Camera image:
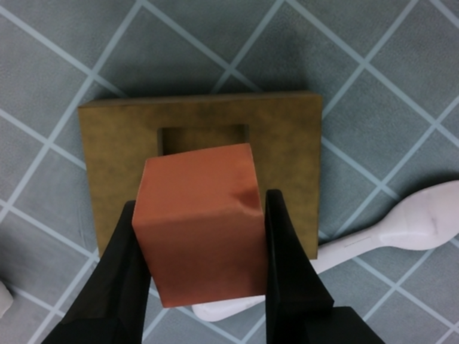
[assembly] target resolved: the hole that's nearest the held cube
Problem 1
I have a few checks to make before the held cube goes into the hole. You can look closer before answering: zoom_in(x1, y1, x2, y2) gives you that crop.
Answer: zoom_in(120, 90, 350, 320)
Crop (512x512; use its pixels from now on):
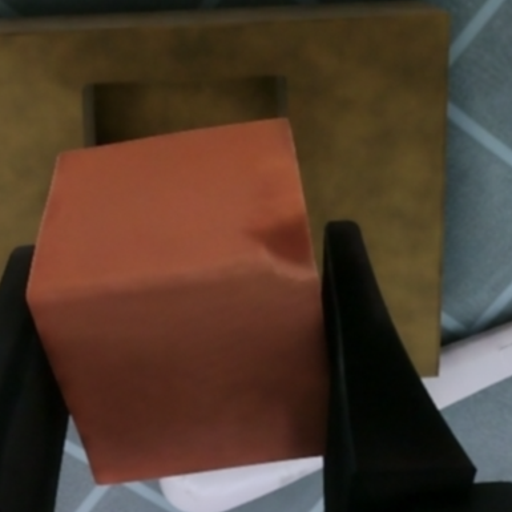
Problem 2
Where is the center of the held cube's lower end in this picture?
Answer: (188,226)
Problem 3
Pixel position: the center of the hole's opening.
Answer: (187,177)
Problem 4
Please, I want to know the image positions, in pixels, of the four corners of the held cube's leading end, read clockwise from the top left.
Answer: (50,149), (288,114), (311,295), (102,324)
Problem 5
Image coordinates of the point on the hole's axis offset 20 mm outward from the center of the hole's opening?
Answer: (188,212)
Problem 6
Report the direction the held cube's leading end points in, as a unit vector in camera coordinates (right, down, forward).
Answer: [-0.05, -0.54, 0.84]
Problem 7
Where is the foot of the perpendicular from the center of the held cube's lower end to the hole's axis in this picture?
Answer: (188,225)
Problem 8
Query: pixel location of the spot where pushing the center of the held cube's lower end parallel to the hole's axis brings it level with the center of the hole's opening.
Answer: (188,178)
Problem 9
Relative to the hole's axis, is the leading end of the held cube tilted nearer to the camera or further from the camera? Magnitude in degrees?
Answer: Nearer, 15°
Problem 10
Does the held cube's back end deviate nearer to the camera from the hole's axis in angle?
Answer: No
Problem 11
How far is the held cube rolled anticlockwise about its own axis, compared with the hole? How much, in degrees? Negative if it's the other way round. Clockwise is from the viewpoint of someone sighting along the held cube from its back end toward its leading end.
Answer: 7
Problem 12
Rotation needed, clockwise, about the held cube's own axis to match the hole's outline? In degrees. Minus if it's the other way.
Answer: 7
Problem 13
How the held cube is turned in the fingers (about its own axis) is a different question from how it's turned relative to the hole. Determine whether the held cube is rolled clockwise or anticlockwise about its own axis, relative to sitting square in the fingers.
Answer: Anticlockwise
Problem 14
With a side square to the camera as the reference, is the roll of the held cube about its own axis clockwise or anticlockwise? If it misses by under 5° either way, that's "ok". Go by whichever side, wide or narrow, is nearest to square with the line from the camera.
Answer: Anticlockwise
